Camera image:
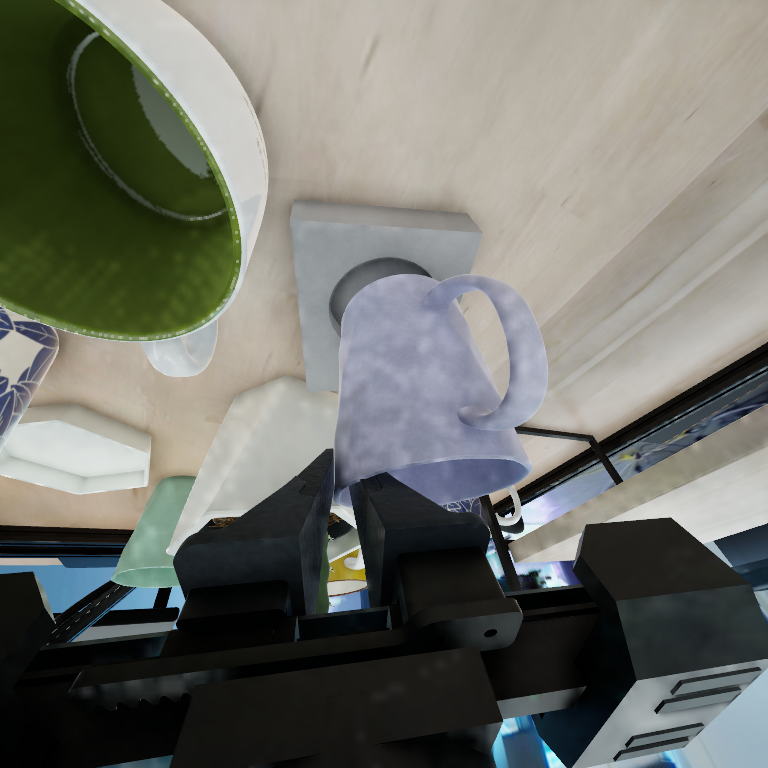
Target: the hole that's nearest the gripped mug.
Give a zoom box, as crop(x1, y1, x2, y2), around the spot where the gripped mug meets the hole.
crop(190, 170, 620, 600)
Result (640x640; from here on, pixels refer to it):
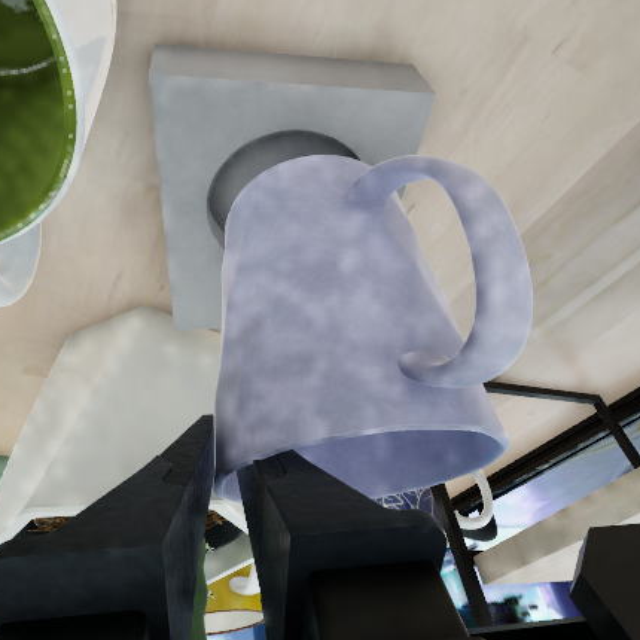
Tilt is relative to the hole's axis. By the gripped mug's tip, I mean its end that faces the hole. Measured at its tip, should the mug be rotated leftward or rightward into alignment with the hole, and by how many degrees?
Leftward, 3°
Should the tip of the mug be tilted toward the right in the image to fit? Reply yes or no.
no
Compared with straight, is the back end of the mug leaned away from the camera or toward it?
Away from the camera
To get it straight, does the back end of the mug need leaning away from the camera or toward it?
Toward the camera
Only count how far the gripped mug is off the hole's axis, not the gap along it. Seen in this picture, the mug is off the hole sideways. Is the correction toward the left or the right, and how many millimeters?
Toward the left, 8 mm
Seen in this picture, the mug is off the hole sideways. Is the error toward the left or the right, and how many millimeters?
Toward the right, 8 mm
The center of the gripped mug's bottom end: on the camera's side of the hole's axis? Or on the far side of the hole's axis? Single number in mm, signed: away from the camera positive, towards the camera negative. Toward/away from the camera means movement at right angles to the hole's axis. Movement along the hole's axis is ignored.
-3
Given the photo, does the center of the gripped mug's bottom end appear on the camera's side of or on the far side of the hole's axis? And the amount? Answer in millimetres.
camera's side, 3 mm
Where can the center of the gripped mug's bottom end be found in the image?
[312, 223]
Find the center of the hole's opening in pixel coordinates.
[290, 210]
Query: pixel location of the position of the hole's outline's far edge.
[305, 269]
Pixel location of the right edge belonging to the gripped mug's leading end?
[396, 205]
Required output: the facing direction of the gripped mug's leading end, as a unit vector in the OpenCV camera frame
[-0.11, -0.85, 0.52]
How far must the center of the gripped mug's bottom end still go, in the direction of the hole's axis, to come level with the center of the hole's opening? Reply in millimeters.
17 mm
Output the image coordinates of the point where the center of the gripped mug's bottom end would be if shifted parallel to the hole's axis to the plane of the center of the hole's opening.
[305, 199]
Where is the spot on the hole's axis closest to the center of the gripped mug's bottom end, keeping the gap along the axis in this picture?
[295, 234]
